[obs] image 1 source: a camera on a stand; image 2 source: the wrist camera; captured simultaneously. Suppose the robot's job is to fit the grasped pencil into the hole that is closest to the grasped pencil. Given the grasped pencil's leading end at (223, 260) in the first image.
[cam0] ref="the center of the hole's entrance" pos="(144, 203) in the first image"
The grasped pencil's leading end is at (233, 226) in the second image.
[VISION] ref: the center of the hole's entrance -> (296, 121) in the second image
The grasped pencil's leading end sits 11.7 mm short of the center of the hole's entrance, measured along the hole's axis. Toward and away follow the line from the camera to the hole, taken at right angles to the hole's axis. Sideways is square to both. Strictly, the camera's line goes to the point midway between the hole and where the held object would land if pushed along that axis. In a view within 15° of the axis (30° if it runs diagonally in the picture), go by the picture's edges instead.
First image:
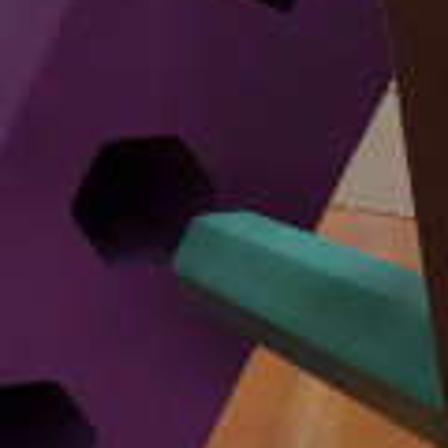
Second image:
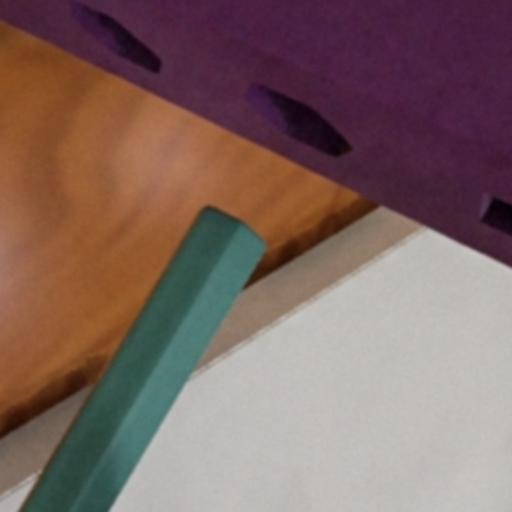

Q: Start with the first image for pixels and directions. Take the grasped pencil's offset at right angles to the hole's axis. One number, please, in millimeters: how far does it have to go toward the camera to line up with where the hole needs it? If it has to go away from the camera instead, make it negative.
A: +2.8 mm

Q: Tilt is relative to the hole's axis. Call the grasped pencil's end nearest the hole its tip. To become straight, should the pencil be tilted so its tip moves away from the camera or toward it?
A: It should be tilted so its tip moves toward the camera.

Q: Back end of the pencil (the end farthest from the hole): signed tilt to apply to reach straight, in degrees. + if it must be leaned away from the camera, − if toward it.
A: 7°

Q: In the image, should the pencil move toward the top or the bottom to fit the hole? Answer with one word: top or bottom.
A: top
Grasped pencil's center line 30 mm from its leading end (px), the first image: (396, 341)
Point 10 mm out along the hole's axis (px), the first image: (193, 229)
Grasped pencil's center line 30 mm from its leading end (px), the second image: (87, 470)
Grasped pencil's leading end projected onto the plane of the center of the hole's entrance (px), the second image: (291, 128)
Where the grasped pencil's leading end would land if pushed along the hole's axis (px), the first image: (164, 227)
